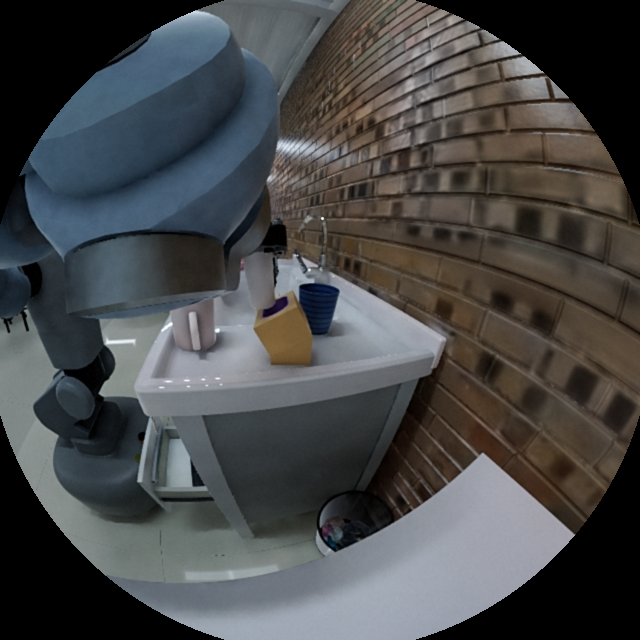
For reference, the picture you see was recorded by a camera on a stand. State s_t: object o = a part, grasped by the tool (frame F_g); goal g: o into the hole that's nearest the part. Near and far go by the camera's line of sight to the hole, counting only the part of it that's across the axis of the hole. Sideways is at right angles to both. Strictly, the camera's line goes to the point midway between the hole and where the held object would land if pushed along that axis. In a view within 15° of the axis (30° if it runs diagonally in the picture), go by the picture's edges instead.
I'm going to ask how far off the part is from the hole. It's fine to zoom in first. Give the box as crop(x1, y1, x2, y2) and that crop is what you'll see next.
crop(200, 230, 320, 350)
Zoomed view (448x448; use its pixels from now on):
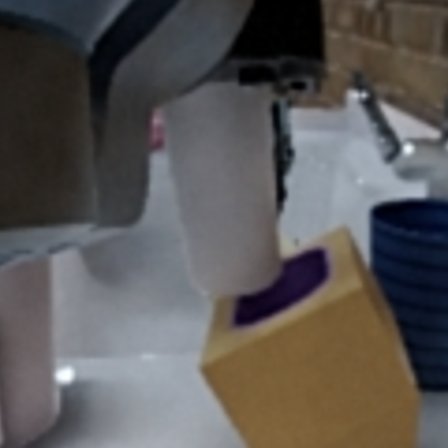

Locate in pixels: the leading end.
(236, 264)

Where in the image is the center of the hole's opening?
(281, 284)

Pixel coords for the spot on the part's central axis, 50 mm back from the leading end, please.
(223, 158)

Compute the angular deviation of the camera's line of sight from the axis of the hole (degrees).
75°

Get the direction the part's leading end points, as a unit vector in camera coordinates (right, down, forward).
[0.01, 0.85, 0.53]

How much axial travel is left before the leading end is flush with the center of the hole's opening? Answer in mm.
16 mm

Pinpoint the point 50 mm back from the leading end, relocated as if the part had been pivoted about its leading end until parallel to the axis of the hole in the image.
(183, 165)

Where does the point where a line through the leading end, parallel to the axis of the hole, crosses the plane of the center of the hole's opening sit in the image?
(253, 293)

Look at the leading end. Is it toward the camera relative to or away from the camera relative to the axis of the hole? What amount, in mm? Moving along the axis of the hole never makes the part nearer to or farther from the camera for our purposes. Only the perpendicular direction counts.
Can't tell exactly from this view: somewhere between 1 mm away and 28 mm away. A closer look or another angle would help.

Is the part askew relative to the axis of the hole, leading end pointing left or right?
left

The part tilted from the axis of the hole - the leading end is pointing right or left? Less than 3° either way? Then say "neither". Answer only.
left

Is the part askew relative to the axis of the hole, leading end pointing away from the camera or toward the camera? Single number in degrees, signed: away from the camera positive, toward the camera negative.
15

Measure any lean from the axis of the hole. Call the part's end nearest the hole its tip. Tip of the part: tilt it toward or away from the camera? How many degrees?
Toward, 15°
